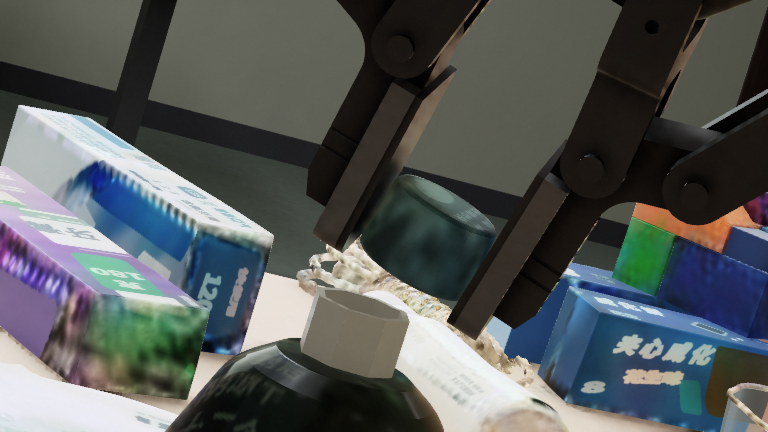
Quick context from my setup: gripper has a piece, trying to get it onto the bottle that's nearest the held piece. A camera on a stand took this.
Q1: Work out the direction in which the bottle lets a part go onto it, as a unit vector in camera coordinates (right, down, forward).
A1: [-0.30, 0.94, 0.16]
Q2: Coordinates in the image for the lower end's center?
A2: (409, 270)
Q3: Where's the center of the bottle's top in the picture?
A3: (363, 304)
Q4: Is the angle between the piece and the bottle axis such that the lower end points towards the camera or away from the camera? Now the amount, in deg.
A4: 4 degrees away
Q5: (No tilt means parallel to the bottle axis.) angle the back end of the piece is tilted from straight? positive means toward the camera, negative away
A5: +4°
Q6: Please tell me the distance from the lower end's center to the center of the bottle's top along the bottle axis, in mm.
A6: 9.3
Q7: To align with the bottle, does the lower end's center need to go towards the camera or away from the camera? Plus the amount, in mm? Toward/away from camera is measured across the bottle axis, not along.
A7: 0.1 mm away
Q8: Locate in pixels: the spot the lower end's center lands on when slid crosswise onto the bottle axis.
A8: (377, 259)
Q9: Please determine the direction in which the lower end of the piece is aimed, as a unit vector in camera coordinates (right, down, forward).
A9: [-0.49, 0.84, 0.22]
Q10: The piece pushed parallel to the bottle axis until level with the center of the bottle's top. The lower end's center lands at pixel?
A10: (395, 314)
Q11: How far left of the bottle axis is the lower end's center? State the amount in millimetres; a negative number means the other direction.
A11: -6.5
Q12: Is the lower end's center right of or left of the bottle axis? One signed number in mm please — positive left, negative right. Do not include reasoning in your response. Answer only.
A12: -6.5
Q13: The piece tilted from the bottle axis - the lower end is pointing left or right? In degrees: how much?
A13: 12 degrees left
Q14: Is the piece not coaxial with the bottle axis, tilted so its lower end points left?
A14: Yes
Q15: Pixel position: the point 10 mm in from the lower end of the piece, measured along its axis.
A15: (435, 226)
